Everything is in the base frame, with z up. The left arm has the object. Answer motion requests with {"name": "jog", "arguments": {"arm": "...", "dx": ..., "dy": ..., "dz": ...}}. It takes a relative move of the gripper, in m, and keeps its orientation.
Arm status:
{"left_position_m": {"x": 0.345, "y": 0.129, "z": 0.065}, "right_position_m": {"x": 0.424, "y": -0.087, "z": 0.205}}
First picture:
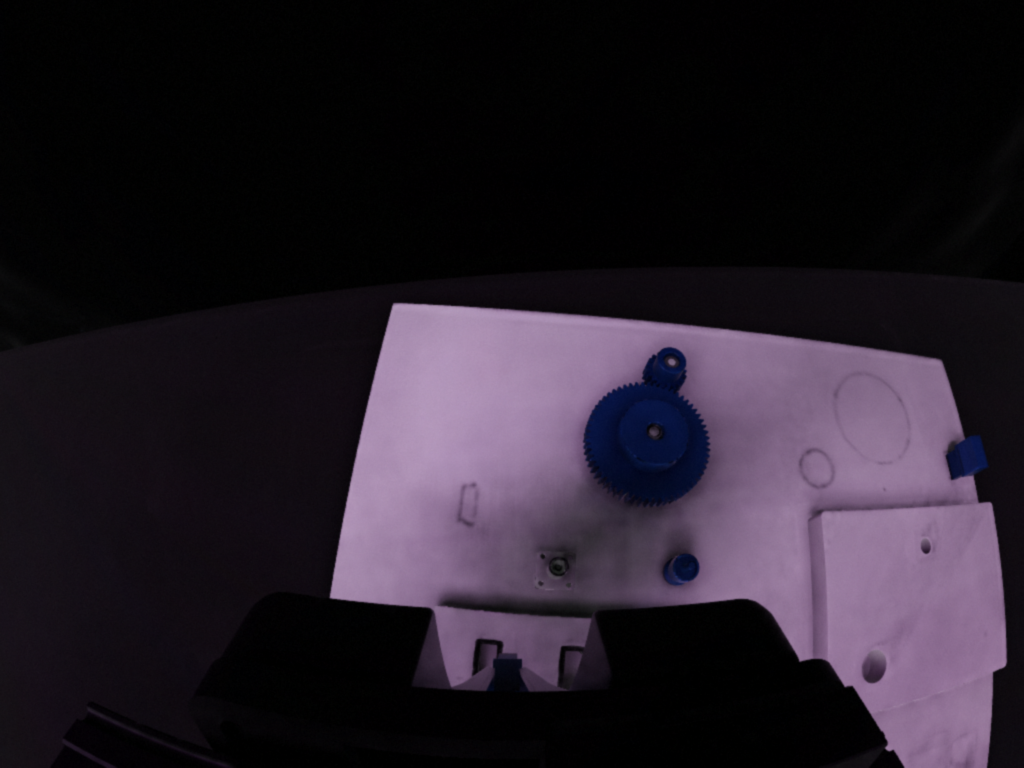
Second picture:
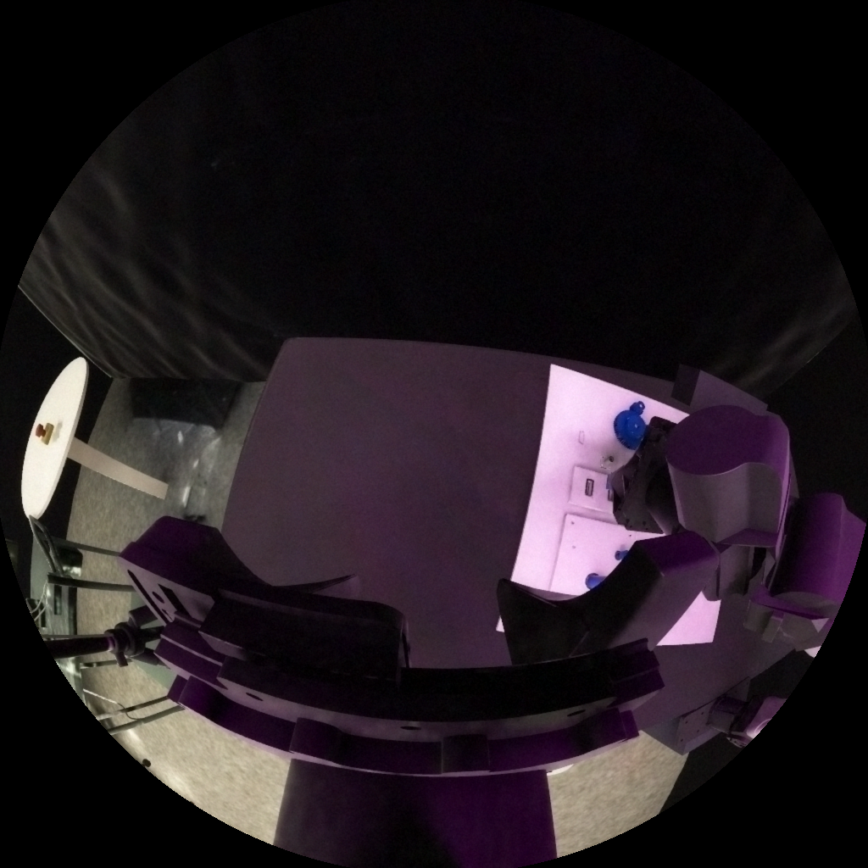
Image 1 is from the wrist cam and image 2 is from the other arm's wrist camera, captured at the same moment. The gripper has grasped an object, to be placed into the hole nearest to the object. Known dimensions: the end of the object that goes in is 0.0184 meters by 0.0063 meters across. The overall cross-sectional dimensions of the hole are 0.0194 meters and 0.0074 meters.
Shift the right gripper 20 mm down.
{"name": "jog", "arguments": {"arm": "right", "dx": 0.000, "dy": 0.000, "dz": -0.020}}
